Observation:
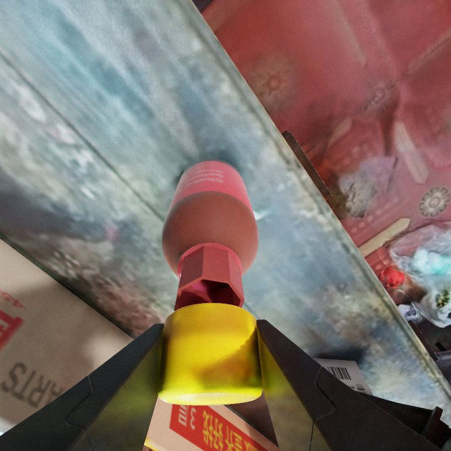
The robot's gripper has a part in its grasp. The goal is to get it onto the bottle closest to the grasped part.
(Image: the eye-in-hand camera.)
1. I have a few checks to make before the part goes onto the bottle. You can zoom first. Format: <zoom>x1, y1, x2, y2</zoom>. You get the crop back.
<zoom>110, 250, 300, 440</zoom>
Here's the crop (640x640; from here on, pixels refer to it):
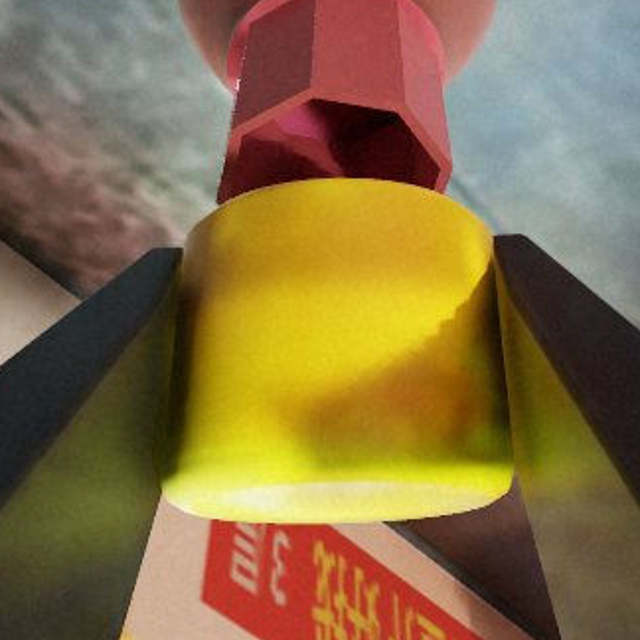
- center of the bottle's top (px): [333, 184]
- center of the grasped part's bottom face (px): [339, 231]
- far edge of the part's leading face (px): [337, 278]
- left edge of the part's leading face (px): [191, 232]
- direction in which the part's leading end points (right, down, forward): [-0.03, -0.79, 0.61]
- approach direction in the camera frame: [-0.04, -0.43, 0.90]
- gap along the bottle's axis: 8 mm
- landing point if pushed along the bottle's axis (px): [340, 184]

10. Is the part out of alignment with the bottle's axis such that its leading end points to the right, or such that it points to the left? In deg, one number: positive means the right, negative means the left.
-1

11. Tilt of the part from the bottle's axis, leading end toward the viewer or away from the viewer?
toward

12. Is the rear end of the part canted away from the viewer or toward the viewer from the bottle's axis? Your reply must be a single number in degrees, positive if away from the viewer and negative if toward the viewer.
26
